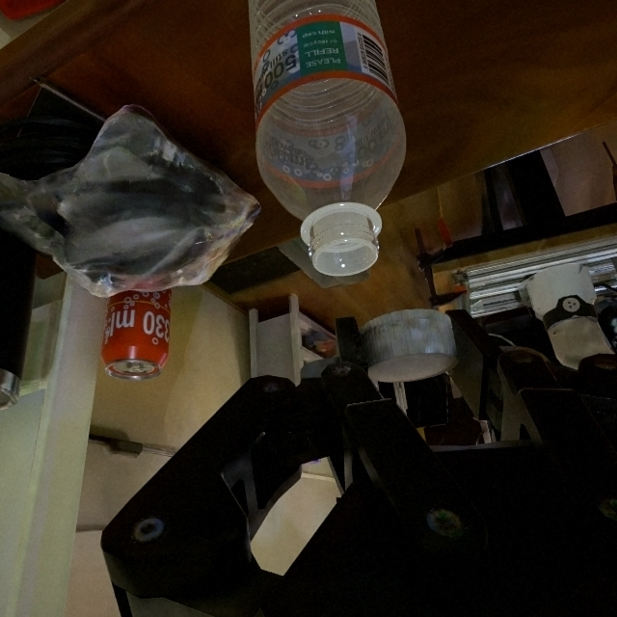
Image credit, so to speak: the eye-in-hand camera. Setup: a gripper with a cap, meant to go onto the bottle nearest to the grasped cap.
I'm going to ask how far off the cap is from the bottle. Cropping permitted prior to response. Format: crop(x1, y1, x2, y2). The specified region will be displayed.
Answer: crop(240, 140, 500, 400)
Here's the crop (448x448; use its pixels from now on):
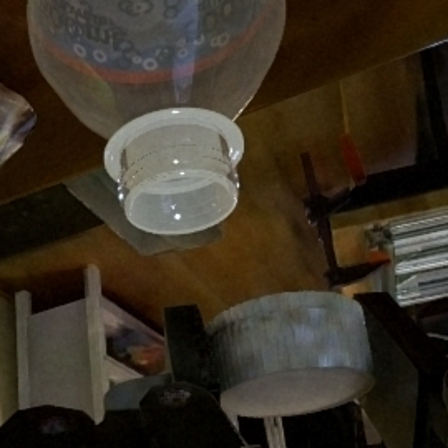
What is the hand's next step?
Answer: Shift the cap 16.7 mm left and 6.8 mm away from the camera. Then guide it straight on.
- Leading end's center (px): (281, 323)
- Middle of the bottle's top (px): (181, 206)
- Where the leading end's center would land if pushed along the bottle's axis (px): (255, 176)
